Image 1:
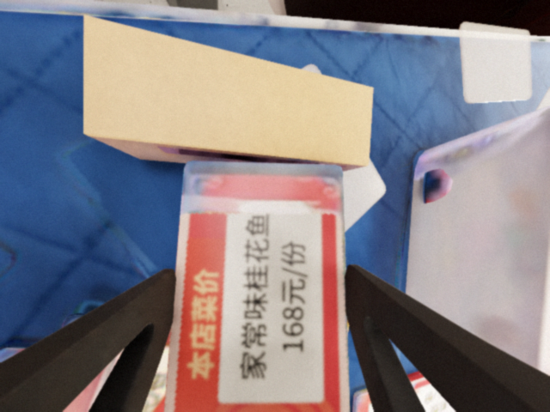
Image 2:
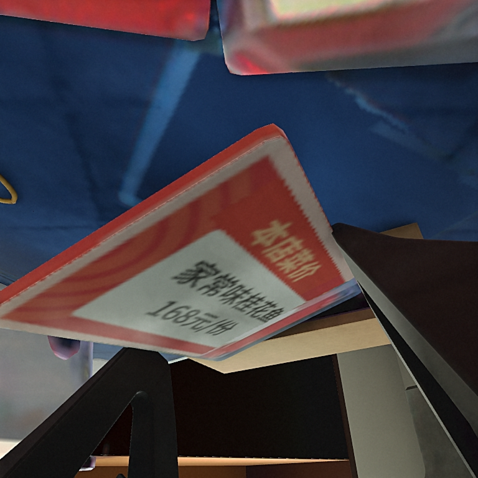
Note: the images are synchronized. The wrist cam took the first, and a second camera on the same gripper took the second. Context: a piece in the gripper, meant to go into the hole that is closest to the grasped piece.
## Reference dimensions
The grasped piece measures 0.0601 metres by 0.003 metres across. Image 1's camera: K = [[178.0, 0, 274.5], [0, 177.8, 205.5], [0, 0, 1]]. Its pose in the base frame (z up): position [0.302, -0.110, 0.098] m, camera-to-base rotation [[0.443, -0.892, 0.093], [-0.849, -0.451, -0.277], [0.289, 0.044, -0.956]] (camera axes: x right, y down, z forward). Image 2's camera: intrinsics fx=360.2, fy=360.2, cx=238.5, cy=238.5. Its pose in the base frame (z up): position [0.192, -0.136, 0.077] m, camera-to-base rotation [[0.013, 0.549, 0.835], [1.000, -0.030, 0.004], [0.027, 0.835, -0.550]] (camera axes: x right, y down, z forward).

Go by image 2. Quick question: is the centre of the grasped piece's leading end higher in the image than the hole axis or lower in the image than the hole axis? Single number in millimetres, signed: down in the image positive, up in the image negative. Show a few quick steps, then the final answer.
Leading end at [286, 325], hole at [286, 314]
Gap along the axis ≈ 2.5 mm
Pushed straight in, it lands at [289, 327]
Its miss has a component of 12.9 px down in the image
Scale that way ≈ 2.55 px/mm
Offset = 12.9 / 2.55 = 5.1 mm
Final answer: 5.1
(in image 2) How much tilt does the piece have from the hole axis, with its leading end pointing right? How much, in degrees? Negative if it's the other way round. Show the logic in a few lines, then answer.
Leading end at [286, 325]
50 mm back along its center line: [228, 294]
If it were straight, that would be at [223, 267]
The difference has a component of 4.9 px right
At about 3.5 px/mm, that's 4.9 / 3.5 = 1.4 mm
Its back end leans asin(1.4 / 50) = 2° that way, so its leading end points left
Final answer: -2
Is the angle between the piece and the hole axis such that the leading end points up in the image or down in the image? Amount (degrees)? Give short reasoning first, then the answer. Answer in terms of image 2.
Leading end at [286, 325]
50 mm back along its center line: [228, 294]
If it were straight, that would be at [223, 267]
The difference has a component of 26.7 px down in the image
At about 3.49 px/mm, that's 26.7 / 3.49 = 7.7 mm
Its back end leans asin(7.7 / 50) = 9° that way, so its leading end points up in the image
Final answer: up, 9 degrees
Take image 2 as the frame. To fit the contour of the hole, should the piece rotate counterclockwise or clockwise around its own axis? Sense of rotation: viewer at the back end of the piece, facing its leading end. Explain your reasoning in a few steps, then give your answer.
Across its leading end, its midline runs from [220, 357] to [359, 289]
Matched to the hole, that would run from [216, 339] to [367, 308]
So it's rolled about 14° counterclockwise
Final answer: clockwise
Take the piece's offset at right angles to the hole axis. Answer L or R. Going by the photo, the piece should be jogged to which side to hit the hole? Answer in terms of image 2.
L
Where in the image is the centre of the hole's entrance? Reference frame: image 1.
[263, 160]
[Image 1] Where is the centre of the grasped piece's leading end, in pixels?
[264, 163]
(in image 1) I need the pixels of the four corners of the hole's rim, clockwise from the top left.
[173, 148], [338, 165], [328, 168], [179, 154]
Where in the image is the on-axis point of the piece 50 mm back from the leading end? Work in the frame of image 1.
[261, 300]
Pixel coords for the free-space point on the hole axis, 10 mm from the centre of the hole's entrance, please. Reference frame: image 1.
[262, 184]
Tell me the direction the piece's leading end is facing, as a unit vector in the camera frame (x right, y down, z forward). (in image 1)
[0.02, -0.99, 0.12]
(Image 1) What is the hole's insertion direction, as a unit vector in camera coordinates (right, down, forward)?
[0.04, -1.00, -0.03]
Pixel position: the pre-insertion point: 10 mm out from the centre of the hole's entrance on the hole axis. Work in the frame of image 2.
[276, 305]
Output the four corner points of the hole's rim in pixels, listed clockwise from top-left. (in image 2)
[211, 321], [369, 284], [375, 305], [212, 341]
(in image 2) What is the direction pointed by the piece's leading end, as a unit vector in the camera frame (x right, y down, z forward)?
[0.41, 0.36, 0.84]
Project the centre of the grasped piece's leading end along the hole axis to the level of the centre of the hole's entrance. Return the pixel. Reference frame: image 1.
[265, 157]
